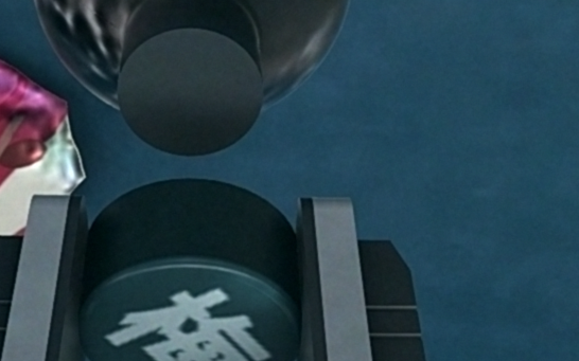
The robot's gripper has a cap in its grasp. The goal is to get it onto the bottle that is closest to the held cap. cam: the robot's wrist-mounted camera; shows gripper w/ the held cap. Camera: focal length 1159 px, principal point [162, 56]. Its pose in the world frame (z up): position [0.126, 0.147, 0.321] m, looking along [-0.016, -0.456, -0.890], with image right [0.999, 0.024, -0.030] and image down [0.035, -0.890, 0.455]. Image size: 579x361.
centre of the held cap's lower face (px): [191, 252]
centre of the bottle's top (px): [190, 94]
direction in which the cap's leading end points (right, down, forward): [0.04, -0.63, 0.78]
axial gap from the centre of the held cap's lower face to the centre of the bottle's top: 35.0 mm
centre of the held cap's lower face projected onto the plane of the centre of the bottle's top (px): [193, 125]

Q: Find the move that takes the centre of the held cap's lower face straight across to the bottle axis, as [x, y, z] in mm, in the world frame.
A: [-0.7, 6.0, 0.0]

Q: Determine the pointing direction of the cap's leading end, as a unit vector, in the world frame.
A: [0.00, 0.20, -0.98]

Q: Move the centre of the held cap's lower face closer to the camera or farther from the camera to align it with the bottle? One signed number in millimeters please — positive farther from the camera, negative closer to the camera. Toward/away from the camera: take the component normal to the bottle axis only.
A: -6.0

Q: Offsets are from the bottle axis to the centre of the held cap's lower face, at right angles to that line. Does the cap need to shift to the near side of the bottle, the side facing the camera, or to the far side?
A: near

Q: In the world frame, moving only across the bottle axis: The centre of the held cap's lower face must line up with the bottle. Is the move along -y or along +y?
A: +y

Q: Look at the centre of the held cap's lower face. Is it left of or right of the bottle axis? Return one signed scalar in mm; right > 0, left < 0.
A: +0.6

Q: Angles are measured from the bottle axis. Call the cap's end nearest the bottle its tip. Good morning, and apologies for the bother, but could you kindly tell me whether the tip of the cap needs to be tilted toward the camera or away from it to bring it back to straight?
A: Away

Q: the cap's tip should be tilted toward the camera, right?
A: no

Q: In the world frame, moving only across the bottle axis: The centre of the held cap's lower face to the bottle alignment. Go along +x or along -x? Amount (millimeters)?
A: -x, 0.7 mm
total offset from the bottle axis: 6.0 mm
